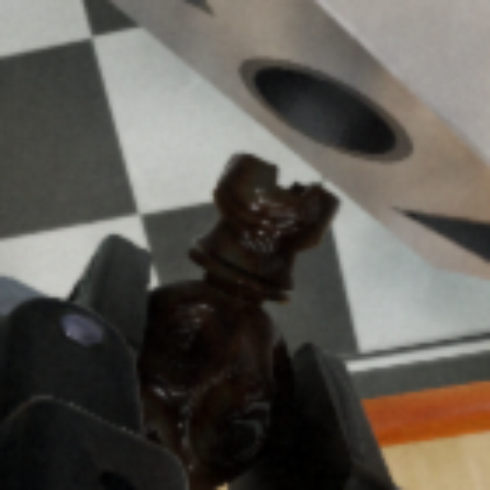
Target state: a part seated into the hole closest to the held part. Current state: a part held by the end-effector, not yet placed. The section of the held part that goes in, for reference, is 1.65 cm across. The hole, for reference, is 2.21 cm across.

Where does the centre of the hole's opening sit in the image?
[323, 112]
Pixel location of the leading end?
[288, 173]
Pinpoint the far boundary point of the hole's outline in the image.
[312, 134]
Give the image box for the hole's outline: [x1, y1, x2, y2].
[253, 67, 396, 153]
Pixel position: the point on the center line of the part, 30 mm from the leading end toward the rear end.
[192, 384]
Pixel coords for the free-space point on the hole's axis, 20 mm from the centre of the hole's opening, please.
[259, 237]
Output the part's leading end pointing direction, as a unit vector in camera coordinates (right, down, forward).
[0.42, -0.89, 0.18]
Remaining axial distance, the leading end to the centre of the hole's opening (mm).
10.8 mm
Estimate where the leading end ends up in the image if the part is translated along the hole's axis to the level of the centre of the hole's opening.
[322, 107]
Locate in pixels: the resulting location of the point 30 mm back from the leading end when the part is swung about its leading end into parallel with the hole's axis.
[180, 381]
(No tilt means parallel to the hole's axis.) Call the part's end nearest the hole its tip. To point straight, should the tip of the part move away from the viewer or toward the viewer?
away
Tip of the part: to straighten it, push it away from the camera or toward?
Away
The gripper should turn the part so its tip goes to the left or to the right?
So the tip goes to the right.
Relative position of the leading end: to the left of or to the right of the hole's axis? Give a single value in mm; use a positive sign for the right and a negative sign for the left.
-0.5
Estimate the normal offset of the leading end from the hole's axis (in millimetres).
1.7 mm
